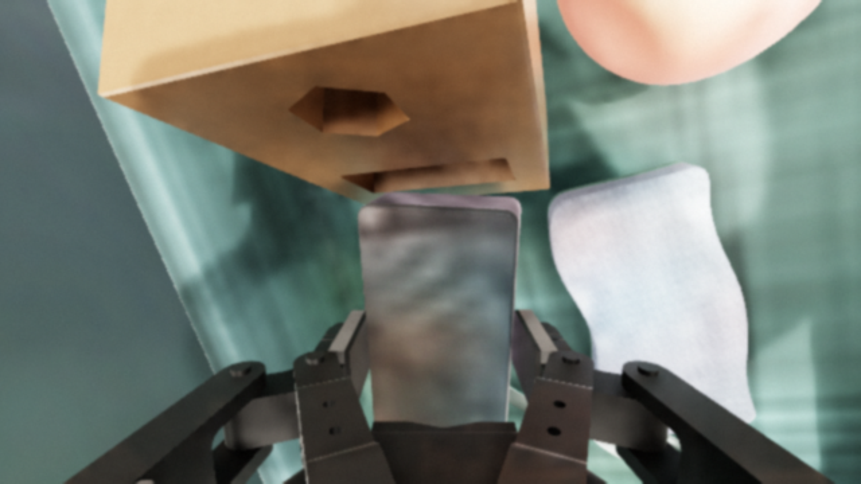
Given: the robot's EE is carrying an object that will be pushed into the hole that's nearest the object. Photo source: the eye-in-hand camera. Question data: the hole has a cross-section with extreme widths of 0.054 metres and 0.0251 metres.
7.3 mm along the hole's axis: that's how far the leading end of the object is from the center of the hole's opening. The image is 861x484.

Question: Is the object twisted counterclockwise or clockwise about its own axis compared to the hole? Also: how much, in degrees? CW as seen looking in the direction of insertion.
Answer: 3° clockwise

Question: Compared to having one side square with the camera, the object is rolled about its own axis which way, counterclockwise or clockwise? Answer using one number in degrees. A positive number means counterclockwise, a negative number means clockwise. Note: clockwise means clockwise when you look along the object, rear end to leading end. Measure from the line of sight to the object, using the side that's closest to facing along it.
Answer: 13

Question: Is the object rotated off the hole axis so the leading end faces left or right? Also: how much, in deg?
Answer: 0°

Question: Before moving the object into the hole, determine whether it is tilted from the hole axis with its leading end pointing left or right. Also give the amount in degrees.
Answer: 0°

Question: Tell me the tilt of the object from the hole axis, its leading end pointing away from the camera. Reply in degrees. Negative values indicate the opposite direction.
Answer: -26

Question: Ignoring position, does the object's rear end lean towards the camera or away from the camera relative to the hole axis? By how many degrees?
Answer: 26° away

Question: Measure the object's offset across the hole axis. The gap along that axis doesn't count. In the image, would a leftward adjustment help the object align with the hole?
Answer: Yes

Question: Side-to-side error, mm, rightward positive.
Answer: 3.9 mm
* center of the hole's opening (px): (429, 178)
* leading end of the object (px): (441, 200)
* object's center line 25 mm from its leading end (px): (441, 269)
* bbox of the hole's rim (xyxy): [338, 157, 515, 193]
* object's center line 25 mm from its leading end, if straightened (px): (442, 275)
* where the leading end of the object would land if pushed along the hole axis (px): (440, 179)
